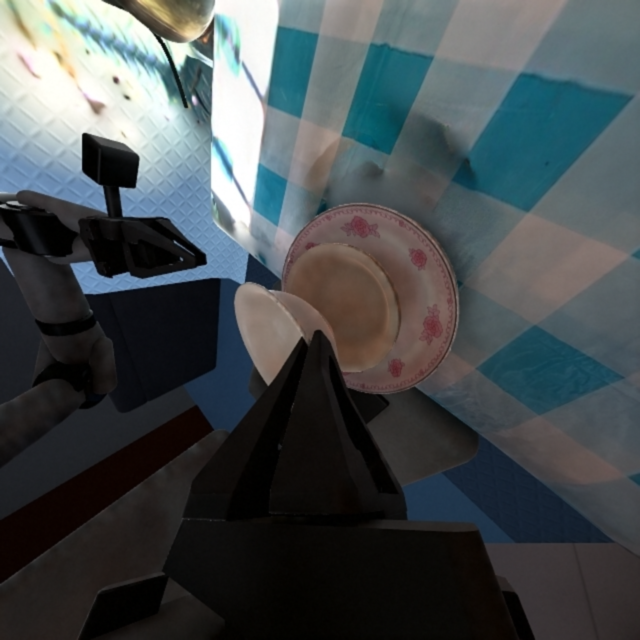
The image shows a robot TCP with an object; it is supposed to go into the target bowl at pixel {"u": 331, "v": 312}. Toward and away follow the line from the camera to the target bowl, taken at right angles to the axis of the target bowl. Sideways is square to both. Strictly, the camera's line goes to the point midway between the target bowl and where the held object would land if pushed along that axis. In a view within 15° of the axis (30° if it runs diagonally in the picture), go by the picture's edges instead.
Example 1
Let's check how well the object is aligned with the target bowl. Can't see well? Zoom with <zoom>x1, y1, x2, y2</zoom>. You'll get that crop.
<zoom>210, 220, 480, 490</zoom>
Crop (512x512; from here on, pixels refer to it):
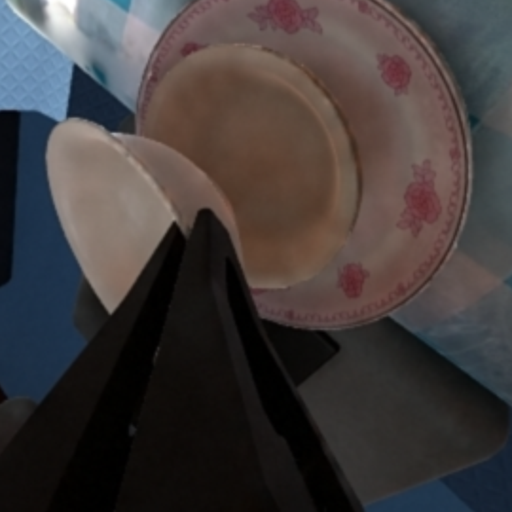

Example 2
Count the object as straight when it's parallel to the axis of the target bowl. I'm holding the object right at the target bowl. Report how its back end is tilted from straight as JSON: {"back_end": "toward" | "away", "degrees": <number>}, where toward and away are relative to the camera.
{"back_end": "away", "degrees": 11}

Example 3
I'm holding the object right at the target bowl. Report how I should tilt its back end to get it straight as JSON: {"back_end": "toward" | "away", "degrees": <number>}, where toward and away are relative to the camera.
{"back_end": "toward", "degrees": 11}

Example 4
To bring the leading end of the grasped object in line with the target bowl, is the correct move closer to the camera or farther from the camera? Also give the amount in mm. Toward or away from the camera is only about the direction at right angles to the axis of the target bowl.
Closer, 15.6 mm

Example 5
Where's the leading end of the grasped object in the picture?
[199, 213]

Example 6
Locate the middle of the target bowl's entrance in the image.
[230, 175]

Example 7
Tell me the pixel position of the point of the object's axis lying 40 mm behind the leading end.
[127, 256]

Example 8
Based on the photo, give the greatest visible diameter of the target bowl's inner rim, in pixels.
235 px

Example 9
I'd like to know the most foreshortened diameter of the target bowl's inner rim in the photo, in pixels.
186 px

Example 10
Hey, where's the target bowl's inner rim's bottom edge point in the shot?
[287, 278]

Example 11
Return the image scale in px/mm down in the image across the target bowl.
2.2

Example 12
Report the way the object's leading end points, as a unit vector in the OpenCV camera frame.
[0.71, -0.40, 0.58]

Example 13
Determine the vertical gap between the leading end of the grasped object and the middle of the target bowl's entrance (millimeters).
14.1 mm

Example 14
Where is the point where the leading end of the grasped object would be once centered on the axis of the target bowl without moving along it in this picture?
[212, 185]

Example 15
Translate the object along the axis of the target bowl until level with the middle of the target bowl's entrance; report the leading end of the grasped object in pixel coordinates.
[217, 202]
